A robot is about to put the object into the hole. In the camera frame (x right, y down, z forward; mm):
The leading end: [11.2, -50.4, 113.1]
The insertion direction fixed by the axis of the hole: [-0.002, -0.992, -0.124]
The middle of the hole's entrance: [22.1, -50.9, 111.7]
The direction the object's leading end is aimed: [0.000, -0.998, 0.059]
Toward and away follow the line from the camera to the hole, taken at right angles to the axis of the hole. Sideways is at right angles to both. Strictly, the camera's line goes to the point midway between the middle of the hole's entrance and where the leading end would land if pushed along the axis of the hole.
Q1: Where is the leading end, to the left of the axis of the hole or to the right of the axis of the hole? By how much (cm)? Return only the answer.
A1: left, 1.1 cm
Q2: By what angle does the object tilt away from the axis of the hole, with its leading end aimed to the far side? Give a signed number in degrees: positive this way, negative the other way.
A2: 10
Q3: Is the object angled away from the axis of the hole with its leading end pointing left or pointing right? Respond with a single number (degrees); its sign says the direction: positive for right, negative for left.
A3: -1
